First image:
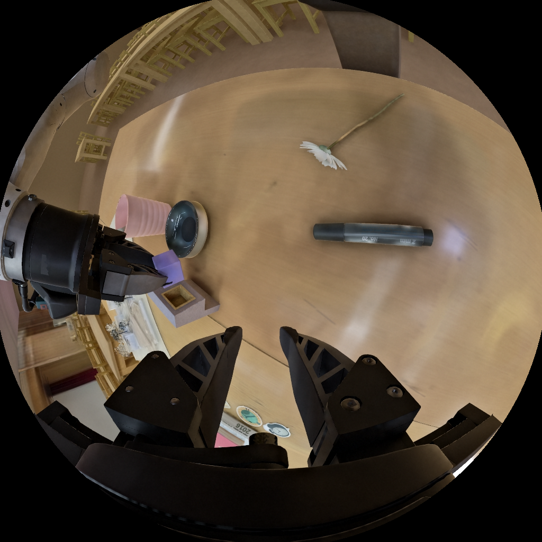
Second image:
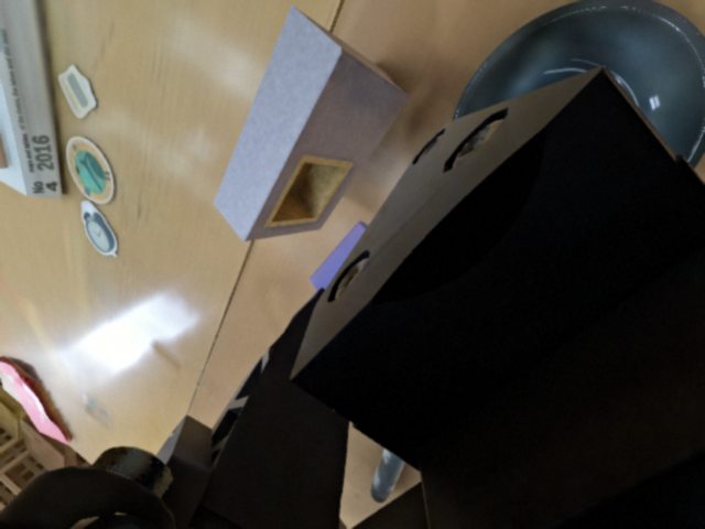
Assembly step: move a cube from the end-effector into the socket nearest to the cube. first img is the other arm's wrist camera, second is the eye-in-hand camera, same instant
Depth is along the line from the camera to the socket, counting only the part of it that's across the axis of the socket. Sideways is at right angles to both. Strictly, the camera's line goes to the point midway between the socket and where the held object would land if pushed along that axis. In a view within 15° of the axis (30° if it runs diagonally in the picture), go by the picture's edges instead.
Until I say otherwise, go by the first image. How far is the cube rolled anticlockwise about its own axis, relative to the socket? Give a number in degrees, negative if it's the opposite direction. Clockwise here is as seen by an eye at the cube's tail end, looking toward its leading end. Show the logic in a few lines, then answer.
Across its leading end, its midline runs from (160, 281) to (180, 273)
Matched to the socket, that would run from (161, 283) to (179, 271)
So it's rolled about 13° clockwise
Final answer: -13

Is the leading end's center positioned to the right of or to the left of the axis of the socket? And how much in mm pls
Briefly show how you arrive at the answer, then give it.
Leading end at (170, 277), socket at (178, 296)
Gap along the axis ≈ 36.9 mm
Pushed straight in, it lands at (172, 298)
Its miss has a component of 5.8 px to the left
Scale that way ≈ 0.7 px/mm
Offset = 5.8 / 0.7 = 8.3 mm
Final answer: 8.3 mm left

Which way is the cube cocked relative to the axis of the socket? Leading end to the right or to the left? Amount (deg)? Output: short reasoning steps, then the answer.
Leading end at (170, 277)
20 mm back along its center line: (166, 264)
If it were straight, that would be at (169, 264)
The difference has a component of 3.0 px to the left
At about 0.81 px/mm, that's 3.0 / 0.81 = 3.7 mm
Its tail end leans asin(3.7 / 20) = 11° that way, so its leading end points to the right
Final answer: 11° right

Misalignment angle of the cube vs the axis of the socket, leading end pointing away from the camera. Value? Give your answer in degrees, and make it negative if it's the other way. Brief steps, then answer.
If it were straight, the cube would be seen about 52° from end-on
It's seen about 51° from end-on
Its tail end leans 52 - 51 = 1° nearer to the camera, so its leading end points further from the camera
Final answer: 1

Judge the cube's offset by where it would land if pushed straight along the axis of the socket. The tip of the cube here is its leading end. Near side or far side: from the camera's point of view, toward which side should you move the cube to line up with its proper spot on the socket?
Far side

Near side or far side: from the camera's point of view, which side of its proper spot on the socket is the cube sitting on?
Near side
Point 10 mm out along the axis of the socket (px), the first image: (177, 290)
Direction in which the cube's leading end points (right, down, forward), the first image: [-0.11, 0.76, 0.64]
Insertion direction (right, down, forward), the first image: [-0.26, 0.81, 0.53]
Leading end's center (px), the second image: (352, 254)
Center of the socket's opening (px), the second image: (310, 194)
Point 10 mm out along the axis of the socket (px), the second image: (324, 209)
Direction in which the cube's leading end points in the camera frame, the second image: [-0.57, -0.71, 0.42]
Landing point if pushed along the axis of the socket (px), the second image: (297, 192)
